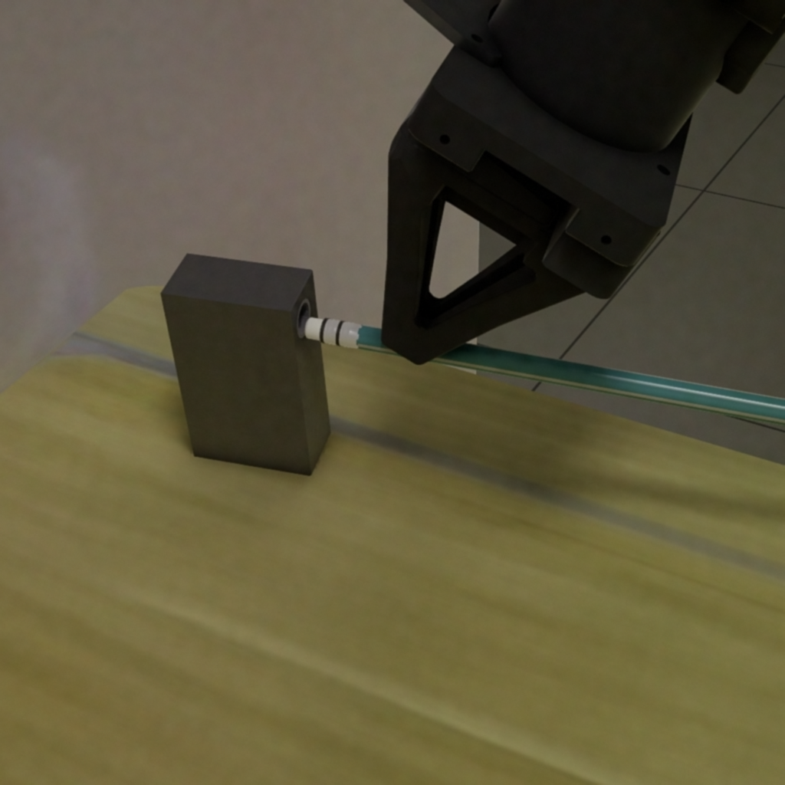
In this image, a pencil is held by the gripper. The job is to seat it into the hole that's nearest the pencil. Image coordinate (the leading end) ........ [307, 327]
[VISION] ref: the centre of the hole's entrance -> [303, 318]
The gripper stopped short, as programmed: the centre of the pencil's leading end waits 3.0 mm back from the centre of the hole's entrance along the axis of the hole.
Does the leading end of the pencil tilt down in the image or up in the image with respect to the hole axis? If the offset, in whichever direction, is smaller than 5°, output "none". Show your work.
Leading end at [307, 327]
50 mm back along its center line: [463, 355]
If it were straight, that would be at [463, 349]
The difference has a component of 5.6 px down in the image
At about 3.31 px/mm, that's 5.6 / 3.31 = 1.7 mm
Its back end leans asin(1.7 / 50) = 2° that way, so its leading end points up in the image
Answer: none
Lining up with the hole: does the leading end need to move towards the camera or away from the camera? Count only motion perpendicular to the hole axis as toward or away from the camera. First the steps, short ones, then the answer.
Leading end at [307, 327], hole at [303, 318]
Gap along the axis ≈ 3.0 mm
Pushed straight in, it lands at [298, 326]
Its miss has a component of 4.2 px towards the camera
Scale that way ≈ 1.0 px/mm
Offset = 4.2 / 1.0 = 4.2 mm
Answer: away
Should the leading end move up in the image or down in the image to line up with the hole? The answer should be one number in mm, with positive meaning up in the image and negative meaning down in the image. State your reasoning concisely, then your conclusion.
Leading end at [307, 327], hole at [303, 318]
Gap along the axis ≈ 3.0 mm
Pushed straight in, it lands at [298, 326]
Its miss has a component of 8.5 px down in the image
Scale that way ≈ 3.2 px/mm
Offset = 8.5 / 3.2 = 2.7 mm
Answer: 2.7
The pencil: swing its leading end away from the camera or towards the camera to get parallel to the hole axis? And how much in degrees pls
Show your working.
Leading end at [307, 327]
50 mm back along its center line: [463, 355]
If it were straight, that would be at [463, 349]
The difference has a component of 1.0 px away from the camera
At about 0.64 px/mm, that's 1.0 / 0.64 = 1.6 mm
Its back end leans asin(1.6 / 50) = 2° that way, so its leading end points towards the camera
Answer: 2° away
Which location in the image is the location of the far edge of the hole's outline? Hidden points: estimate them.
[308, 319]
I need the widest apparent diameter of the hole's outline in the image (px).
32
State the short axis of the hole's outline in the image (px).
10
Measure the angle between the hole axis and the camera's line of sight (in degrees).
72
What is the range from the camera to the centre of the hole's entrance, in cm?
43.5 cm
